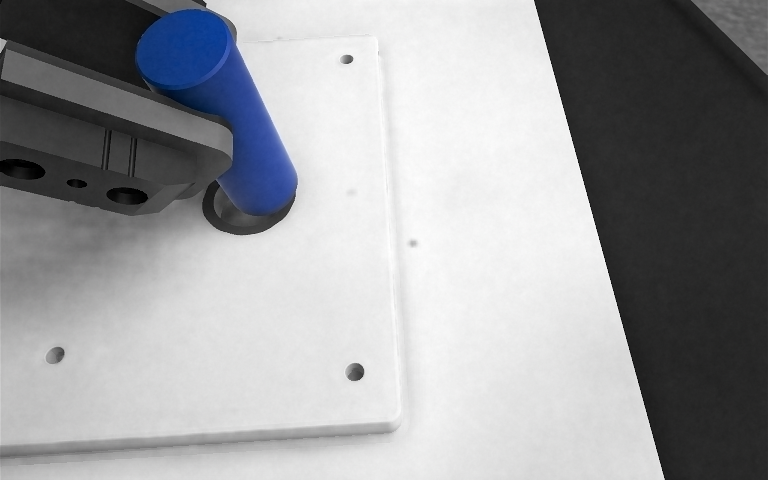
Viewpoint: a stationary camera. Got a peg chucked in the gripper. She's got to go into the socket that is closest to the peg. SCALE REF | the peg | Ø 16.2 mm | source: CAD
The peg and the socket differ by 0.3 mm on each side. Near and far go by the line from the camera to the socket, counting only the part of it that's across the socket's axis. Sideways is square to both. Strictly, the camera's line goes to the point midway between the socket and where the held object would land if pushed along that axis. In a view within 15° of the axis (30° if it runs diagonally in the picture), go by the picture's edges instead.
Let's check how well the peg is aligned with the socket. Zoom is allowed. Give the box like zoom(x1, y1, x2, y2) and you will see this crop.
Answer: zoom(120, 0, 440, 320)
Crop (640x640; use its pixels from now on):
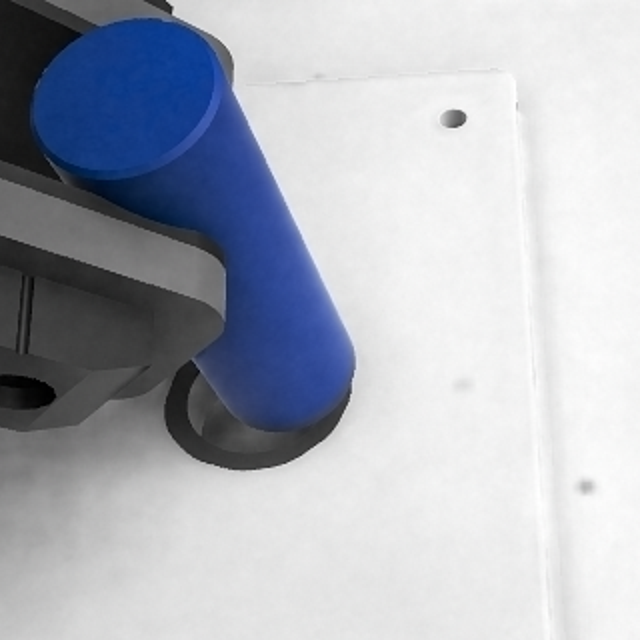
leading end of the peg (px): (287, 370)
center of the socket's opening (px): (258, 393)
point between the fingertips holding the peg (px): (112, 206)
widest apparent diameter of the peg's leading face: 142 px
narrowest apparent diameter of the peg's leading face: 120 px
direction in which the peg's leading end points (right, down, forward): [0.11, 0.38, 0.92]
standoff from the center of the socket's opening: 4.1 mm
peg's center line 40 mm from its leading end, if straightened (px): (202, 94)
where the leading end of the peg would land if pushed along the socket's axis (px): (294, 391)

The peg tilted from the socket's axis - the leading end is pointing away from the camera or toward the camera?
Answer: away

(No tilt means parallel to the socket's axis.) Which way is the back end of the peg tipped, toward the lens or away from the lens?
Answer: Toward the lens

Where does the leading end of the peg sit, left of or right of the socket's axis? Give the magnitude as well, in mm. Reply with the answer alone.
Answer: right, 4.0 mm

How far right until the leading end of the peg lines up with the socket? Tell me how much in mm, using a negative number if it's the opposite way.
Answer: -4.0
